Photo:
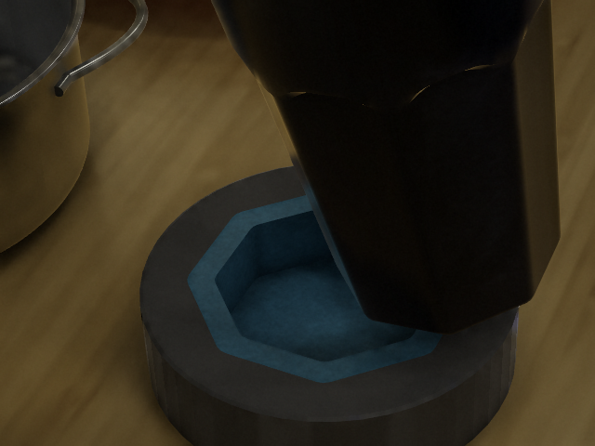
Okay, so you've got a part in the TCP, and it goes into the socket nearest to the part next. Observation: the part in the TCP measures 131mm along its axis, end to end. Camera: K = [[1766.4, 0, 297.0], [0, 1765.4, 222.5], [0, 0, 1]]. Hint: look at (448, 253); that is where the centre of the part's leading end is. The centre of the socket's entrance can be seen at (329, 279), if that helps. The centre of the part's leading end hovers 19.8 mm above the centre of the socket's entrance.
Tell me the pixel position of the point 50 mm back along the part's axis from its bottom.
(412, 95)

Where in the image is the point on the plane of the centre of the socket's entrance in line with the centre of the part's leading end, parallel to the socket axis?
(446, 313)

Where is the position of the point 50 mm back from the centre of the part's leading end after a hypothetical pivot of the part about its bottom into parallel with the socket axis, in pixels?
(452, 82)

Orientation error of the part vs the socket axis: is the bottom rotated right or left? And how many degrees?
right, 10°

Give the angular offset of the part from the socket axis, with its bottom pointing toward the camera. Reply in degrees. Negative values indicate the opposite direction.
-4

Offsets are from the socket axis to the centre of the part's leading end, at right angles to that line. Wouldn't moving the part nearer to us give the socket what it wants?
No

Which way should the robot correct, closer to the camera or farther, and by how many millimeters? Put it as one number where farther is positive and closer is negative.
+12.3 mm

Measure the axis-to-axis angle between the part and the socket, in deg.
11°
